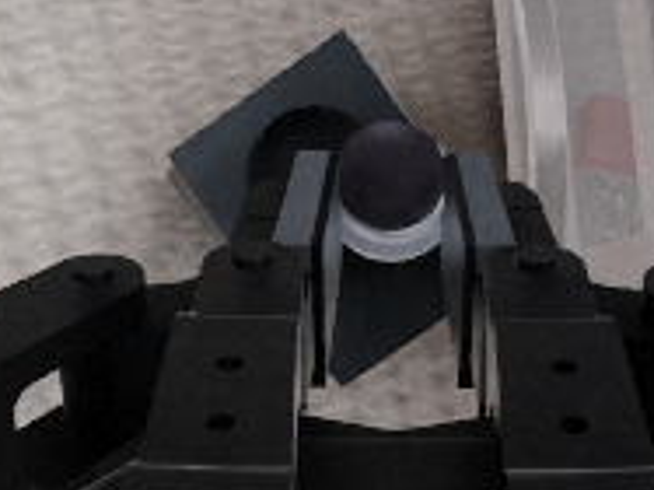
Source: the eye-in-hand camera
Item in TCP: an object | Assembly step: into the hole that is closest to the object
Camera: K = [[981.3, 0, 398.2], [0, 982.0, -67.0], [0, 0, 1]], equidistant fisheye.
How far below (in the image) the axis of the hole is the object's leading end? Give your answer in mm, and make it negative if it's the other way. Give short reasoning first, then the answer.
Leading end at [391, 196], hole at [315, 176]
Gap along the axis ≈ 10.0 mm
Pushed straight in, it lands at [390, 187]
Its miss has a component of 10.8 px toward the bottom of the picture
Scale that way ≈ 5.41 px/mm
Offset = 10.8 / 5.41 = 2.0 mm
Answer: 2.0

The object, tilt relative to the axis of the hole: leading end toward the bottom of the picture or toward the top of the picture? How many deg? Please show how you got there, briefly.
Leading end at [391, 196]
10 mm back along its center line: [392, 184]
If it were straight, that would be at [392, 205]
The difference has a component of 20.8 px toward the top of the picture
At about 6.06 px/mm, that's 20.8 / 6.06 = 3.4 mm
Its rear end leans asin(3.4 / 10) = 20° that way, so its leading end points toward the bottom of the picture
Answer: down, 20°

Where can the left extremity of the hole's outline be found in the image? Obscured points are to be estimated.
[245, 175]

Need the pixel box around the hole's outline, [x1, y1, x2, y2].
[245, 106, 386, 245]

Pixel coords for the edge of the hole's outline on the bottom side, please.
[316, 245]

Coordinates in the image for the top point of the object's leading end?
[391, 132]

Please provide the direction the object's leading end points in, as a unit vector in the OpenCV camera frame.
[-0.02, 0.45, 0.89]

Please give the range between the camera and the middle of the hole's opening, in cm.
18.0 cm
